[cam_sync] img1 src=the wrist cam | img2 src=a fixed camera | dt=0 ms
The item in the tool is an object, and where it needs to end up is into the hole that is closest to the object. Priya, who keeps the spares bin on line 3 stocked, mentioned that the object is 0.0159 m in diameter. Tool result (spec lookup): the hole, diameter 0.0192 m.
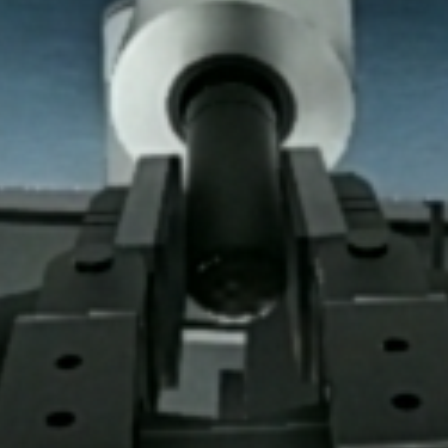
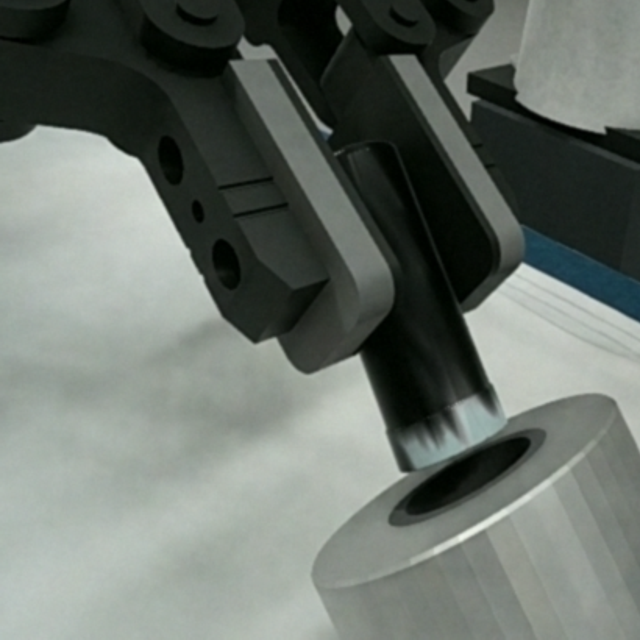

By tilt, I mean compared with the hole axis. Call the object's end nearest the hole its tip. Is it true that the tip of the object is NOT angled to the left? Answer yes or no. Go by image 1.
no

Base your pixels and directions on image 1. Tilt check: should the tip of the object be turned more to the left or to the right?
right

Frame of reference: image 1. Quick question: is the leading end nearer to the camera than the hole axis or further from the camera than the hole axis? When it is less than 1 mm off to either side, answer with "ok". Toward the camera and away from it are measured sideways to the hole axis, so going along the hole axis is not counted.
ok
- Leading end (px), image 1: (229, 120)
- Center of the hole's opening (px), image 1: (230, 110)
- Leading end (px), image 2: (455, 447)
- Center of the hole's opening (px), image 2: (468, 473)
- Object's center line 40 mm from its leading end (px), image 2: (355, 185)
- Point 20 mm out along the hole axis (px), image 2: (407, 345)
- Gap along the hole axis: 4.1 mm
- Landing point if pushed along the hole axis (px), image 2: (467, 473)
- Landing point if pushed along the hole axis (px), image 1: (231, 108)
